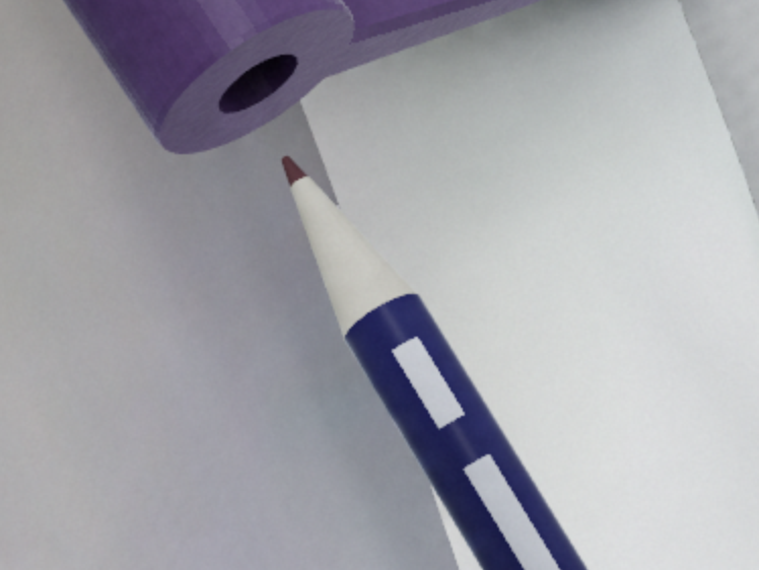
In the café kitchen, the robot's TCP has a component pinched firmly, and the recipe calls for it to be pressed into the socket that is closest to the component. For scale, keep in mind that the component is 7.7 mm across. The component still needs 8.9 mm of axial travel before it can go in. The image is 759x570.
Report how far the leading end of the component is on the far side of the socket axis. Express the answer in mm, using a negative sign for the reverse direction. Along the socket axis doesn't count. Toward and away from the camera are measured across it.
-5.1

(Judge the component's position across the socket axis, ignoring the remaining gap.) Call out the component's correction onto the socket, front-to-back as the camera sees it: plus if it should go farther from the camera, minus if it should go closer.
+5.1 mm

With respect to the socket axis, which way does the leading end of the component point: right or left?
right

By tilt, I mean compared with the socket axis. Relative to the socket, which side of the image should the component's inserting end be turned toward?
Left

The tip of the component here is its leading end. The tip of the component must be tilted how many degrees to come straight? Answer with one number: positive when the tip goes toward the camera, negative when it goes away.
+4°

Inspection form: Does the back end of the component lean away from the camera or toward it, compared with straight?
The back end leans 4° toward the camera.
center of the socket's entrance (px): [258, 83]
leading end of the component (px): [284, 156]
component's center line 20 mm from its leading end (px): [395, 339]
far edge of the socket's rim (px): [267, 97]
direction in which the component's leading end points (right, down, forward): [-0.51, -0.83, 0.22]
